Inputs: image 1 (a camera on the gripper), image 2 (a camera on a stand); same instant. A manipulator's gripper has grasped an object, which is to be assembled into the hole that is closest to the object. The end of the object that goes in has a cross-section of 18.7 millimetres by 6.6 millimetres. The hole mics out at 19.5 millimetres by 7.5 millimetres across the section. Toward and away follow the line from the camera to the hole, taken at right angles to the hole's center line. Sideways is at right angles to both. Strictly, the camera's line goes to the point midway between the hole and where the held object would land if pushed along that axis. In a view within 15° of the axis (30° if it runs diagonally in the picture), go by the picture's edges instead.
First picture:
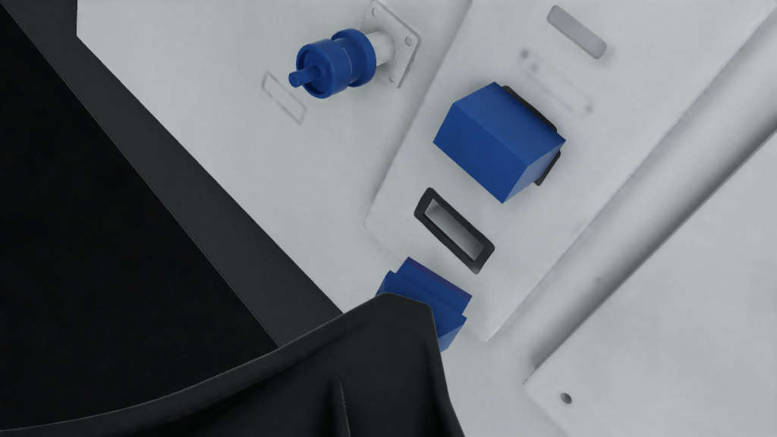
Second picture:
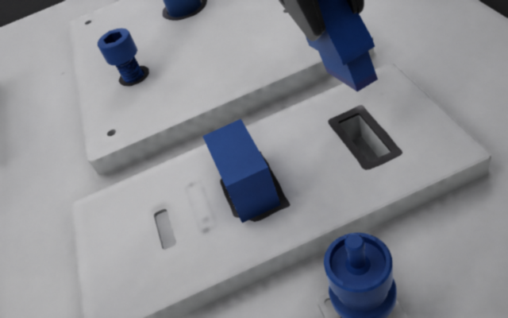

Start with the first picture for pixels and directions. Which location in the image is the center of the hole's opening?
x=452, y=230
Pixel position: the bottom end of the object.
x=435, y=284
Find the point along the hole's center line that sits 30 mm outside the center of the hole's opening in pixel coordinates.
x=379, y=281
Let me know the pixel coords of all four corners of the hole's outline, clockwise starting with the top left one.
x=432, y=197, x=485, y=246, x=473, y=263, x=421, y=214
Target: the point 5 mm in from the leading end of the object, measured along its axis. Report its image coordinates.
x=427, y=295
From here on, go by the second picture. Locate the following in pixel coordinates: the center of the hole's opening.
x=363, y=136
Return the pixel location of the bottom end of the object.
x=350, y=75
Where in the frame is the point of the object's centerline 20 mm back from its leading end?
x=327, y=12
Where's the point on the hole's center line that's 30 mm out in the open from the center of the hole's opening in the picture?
x=355, y=54
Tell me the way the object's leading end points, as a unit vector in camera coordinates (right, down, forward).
[0.42, 0.73, 0.54]
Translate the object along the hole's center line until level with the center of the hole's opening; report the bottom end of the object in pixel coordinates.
x=355, y=117
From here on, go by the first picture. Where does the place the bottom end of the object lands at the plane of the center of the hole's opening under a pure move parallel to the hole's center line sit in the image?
x=472, y=256
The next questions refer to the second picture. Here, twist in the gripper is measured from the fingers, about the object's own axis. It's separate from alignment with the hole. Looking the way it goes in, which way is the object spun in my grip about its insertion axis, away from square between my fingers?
Counterclockwise
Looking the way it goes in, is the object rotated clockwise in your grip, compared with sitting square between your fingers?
No
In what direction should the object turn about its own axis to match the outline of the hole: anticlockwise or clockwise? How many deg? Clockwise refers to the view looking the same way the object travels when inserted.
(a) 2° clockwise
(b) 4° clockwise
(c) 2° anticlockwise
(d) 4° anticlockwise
b
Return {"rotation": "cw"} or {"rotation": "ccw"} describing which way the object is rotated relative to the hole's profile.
{"rotation": "ccw"}
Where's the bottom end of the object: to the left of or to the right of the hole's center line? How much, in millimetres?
Left, 1.7 mm
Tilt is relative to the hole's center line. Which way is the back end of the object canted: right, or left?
It's canted left.
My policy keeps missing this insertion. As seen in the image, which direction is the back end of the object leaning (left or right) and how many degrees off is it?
Left, 12 degrees
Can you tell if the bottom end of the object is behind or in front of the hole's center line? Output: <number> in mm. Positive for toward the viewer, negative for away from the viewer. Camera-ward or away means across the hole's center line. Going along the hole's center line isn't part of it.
-8.4
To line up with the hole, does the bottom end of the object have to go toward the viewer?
Yes
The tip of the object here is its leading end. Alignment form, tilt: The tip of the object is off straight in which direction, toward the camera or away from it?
The tip is off straight by 10° toward the camera.
